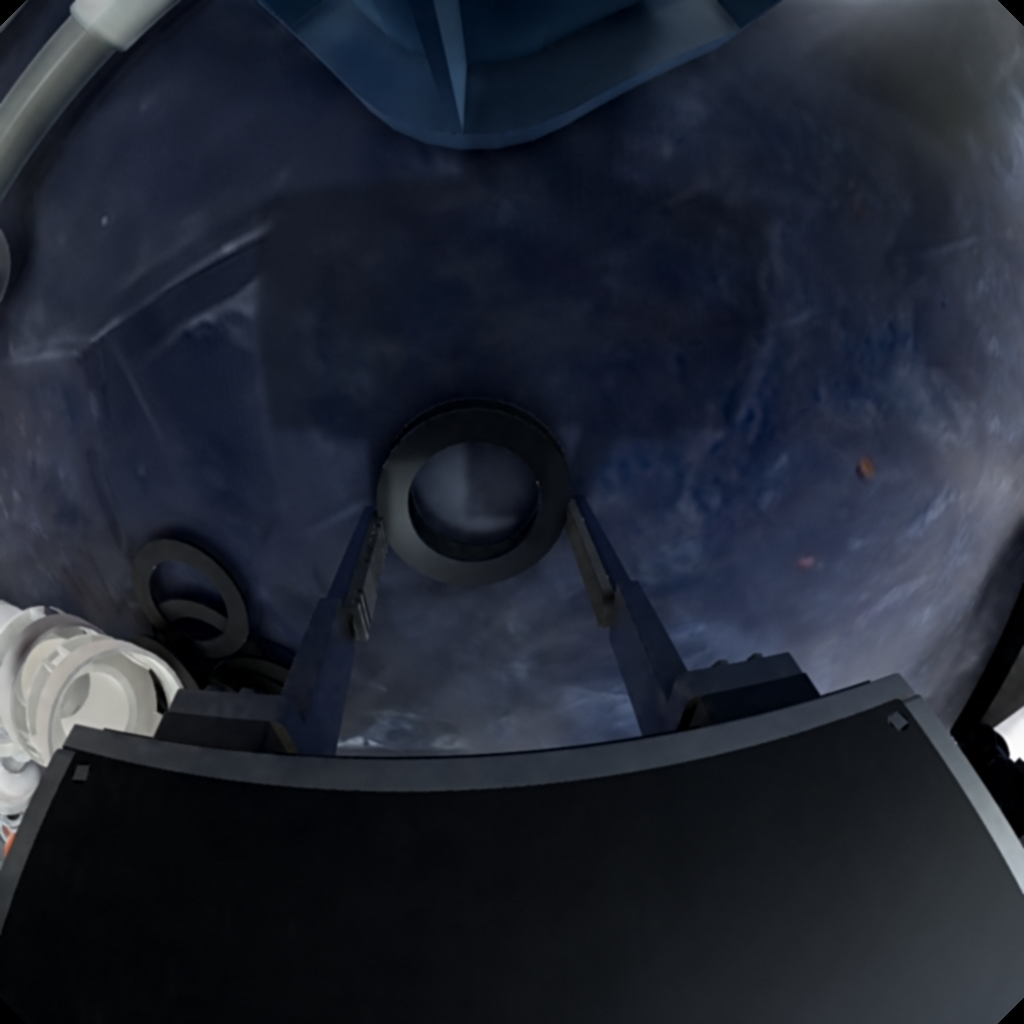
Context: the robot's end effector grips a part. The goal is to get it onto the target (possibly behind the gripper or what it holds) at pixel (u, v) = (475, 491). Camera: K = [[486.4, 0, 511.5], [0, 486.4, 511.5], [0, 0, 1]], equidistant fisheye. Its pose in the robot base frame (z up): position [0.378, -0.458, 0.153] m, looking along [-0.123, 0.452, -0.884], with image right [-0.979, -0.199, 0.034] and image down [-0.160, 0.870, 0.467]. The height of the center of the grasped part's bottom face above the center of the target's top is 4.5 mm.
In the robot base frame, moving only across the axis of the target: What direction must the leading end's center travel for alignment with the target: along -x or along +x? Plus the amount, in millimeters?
0 mm

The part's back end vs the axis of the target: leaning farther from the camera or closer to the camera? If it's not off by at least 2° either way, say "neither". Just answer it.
neither

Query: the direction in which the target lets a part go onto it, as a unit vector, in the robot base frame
[0.00, 0.00, -1.00]

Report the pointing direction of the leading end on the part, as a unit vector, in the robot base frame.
[0.09, 0.03, -1.00]

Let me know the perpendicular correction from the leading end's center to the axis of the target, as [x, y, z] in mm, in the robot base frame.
[0.0, -1.9, 0.0]

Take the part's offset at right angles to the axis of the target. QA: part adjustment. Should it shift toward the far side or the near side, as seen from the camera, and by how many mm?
Near side, 2 mm

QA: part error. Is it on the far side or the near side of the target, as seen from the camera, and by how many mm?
Far side, 2 mm
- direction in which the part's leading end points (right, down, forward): [-0.13, -0.45, 0.88]
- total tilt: 6°
